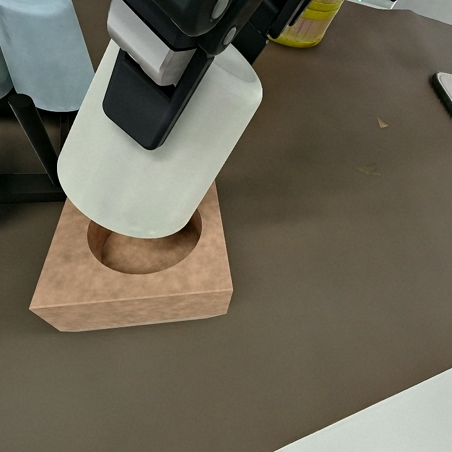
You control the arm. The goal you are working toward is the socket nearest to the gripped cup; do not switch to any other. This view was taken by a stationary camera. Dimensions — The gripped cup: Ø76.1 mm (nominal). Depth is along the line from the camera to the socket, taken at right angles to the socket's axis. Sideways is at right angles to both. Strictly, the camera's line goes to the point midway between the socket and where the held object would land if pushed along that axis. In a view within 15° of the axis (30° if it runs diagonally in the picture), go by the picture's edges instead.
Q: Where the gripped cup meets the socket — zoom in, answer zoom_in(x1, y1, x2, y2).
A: zoom_in(30, 40, 300, 310)
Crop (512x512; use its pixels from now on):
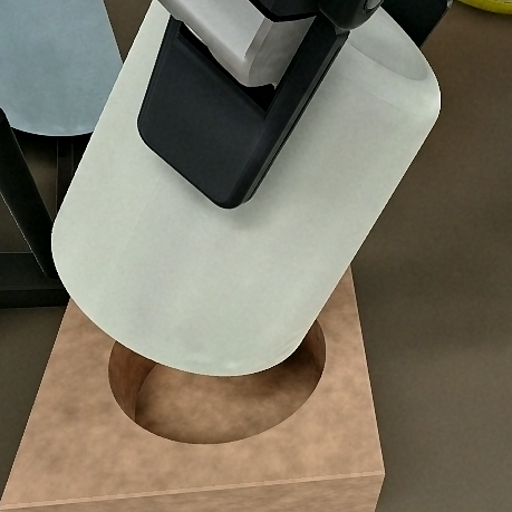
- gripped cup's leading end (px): x=198, y=270
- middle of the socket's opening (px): x=221, y=350
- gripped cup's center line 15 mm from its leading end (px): x=217, y=236
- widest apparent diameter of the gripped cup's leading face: 274 px
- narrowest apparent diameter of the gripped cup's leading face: 173 px
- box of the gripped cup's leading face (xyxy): [51, 179, 308, 376]
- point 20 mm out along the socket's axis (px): x=213, y=315
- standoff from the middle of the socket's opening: 44.2 mm
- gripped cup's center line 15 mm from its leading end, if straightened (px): x=189, y=230
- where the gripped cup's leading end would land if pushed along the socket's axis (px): x=220, y=358
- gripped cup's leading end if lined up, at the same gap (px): x=200, y=262
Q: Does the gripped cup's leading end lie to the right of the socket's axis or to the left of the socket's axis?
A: left
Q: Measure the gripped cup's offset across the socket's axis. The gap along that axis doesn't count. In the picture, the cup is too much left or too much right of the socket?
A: Too much left
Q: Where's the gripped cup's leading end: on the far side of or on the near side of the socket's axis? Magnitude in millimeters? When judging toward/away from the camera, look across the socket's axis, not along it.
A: 3.6 mm to the near side
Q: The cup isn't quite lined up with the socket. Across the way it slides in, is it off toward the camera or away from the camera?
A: toward
